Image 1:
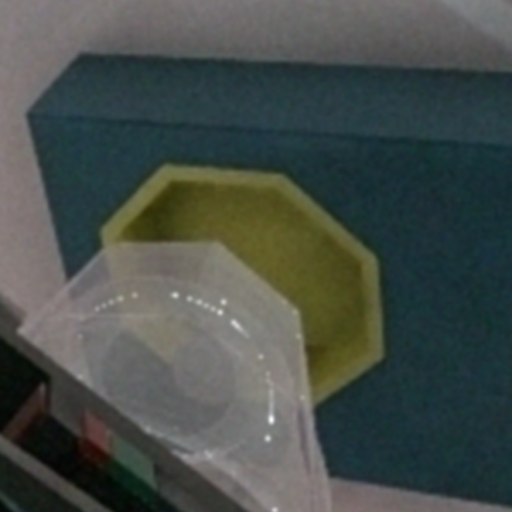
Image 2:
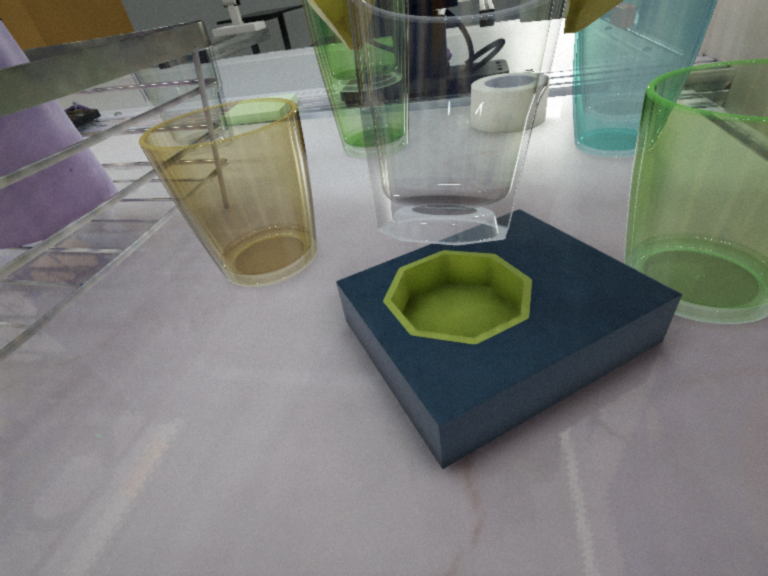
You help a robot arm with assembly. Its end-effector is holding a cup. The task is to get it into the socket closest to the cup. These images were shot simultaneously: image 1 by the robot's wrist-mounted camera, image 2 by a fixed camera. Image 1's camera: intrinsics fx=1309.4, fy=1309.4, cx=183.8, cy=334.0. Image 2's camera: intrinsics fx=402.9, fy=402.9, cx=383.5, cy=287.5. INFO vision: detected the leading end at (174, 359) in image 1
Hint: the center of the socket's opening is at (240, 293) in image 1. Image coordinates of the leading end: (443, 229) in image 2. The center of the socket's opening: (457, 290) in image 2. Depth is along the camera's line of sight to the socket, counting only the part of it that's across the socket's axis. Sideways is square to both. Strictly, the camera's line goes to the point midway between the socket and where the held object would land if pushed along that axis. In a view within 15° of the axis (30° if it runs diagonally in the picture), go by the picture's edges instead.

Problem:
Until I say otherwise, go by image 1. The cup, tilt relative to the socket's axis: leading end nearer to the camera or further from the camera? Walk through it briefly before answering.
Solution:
If it were straight, the cup would be seen about 47° from end-on
It's seen about 29° from end-on
Its tail end leans 47 - 29 = 18° nearer to the camera, so its leading end points further from the camera
Final answer: Further
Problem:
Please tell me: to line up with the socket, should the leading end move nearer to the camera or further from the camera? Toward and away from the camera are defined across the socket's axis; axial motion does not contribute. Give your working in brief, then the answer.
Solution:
Image 1: leading end at (174, 359), socket at (240, 293)
Image 2: leading end at (443, 229), socket at (457, 290)
Let g be the gap along the axis, d the offset away from image 1's camera, and s the offset to the right in image 1
s ≈ -4.2 mm
In image 1 it looks 15.6 mm out along the axis: 0.68 g + 0.73 d + 0.01 s = 15.6
In image 2 it looks 21.9 mm out along the axis: 0.78 g - 0.63 d + 0.03 s = 21.9
Solving: g = 26.0 mm, d = -2.8 mm
Final answer: Further
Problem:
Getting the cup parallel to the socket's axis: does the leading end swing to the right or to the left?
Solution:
Right
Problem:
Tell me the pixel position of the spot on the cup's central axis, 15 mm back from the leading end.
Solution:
(160, 401)
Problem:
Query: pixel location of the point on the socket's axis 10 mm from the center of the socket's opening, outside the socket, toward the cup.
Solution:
(221, 325)
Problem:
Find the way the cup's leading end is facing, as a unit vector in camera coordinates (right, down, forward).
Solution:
[0.15, -0.43, 0.89]
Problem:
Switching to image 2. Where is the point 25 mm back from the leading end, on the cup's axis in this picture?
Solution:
(446, 156)
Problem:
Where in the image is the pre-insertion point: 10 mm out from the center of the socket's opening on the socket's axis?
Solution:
(456, 269)
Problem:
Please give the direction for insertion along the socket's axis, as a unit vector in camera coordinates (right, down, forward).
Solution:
[0.13, 0.78, 0.61]
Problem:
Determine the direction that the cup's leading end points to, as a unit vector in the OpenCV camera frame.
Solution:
[0.00, 0.94, 0.34]
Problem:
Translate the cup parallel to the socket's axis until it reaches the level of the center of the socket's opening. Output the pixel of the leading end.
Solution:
(446, 286)
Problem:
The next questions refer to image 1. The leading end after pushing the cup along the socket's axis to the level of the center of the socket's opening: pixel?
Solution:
(226, 272)
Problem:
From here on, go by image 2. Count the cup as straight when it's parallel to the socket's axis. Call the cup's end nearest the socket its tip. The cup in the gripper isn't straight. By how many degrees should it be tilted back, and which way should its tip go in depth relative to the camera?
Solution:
19°, tip away from the camera
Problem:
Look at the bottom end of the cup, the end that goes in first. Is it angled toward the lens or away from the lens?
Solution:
toward
